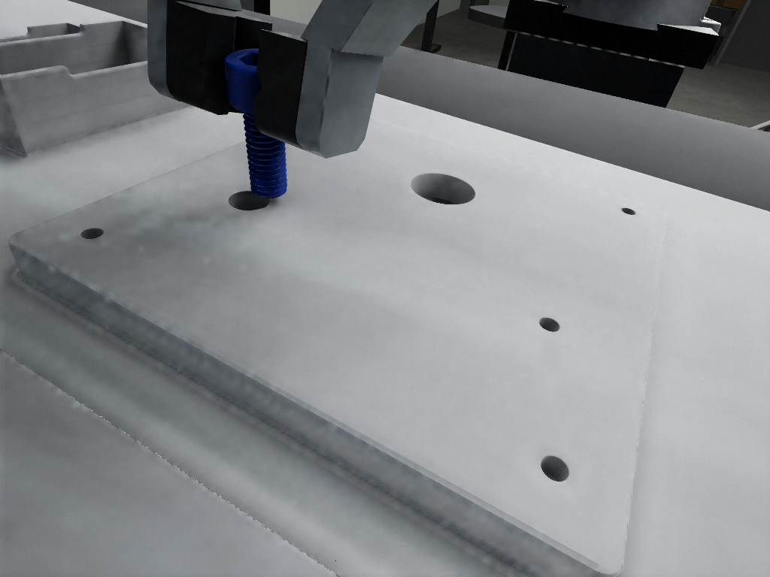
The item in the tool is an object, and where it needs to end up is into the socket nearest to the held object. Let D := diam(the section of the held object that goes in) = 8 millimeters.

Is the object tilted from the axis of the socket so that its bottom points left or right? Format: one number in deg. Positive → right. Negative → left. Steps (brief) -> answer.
Bottom at (269, 189)
20 mm back along its center line: (262, 102)
If it were straight, that would be at (267, 99)
The difference has a component of 5.0 px left
At about 5.16 px/mm, that's 5.0 / 5.16 = 1.0 mm
Its top leans asin(1.0 / 20) = 3° that way, so its bottom points right
=> +3

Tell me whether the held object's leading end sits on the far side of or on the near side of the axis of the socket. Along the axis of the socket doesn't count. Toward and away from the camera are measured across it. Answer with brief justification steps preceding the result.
Bottom at (269, 189), socket at (249, 200)
Gap along the axis ≈ 2.3 mm
Pushed straight in, it lands at (269, 198)
Its miss has a component of 2.0 px to the far side
Scale that way ≈ 2.15 px/mm
Offset = 2.0 / 2.15 = 0.9 mm
=> far side

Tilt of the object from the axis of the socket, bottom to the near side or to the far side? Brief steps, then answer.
If it were straight, the object would be seen about 62° from end-on
It's seen about 57° from end-on
Its top leans 62 - 57 = 5° to the near side, so its bottom points to the far side
=> far side

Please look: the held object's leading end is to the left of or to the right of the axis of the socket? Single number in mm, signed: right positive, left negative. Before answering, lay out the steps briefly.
Bottom at (269, 189), socket at (249, 200)
Gap along the axis ≈ 2.3 mm
Pushed straight in, it lands at (269, 198)
Its miss has a component of 20.6 px right
Scale that way ≈ 4.53 px/mm
Offset = 20.6 / 4.53 = 4.5 mm
=> +4.5

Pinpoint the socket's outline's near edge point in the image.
(249, 210)

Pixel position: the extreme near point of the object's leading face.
(270, 199)

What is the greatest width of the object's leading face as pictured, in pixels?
37 px

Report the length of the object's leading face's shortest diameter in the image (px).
20 px

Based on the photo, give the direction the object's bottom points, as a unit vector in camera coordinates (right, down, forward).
[-0.10, 0.72, 0.69]
